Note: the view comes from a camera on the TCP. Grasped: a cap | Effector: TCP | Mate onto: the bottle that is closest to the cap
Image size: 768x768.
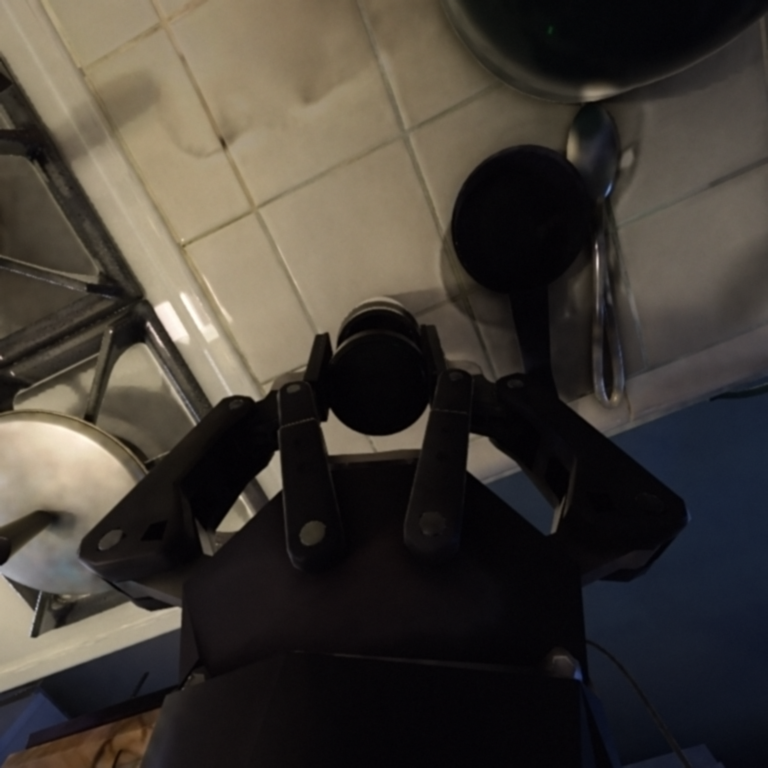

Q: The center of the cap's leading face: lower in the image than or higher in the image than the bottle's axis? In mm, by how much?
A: Lower, 10 mm
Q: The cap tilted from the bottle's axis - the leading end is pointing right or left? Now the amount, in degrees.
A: 0 degrees
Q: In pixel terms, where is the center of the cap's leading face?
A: x=378, y=378
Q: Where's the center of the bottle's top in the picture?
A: x=379, y=352
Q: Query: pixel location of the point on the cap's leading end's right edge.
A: x=428, y=378
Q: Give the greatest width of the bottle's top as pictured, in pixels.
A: 87 px
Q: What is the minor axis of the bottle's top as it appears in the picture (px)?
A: 85 px
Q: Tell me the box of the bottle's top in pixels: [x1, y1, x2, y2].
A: [336, 308, 422, 393]
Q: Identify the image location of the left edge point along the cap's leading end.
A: x=328, y=378
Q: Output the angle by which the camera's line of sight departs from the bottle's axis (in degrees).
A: 11 degrees
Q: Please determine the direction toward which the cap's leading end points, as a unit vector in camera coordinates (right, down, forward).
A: [0.00, -0.31, 0.95]
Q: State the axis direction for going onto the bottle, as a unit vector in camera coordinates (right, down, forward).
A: [0.00, -0.27, 0.96]
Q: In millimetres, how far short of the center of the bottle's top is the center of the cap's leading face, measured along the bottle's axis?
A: Unclear from nearly end-on: probably 0 to 17 mm. A side view would help.
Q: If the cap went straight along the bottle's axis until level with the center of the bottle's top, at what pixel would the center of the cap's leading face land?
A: x=378, y=374
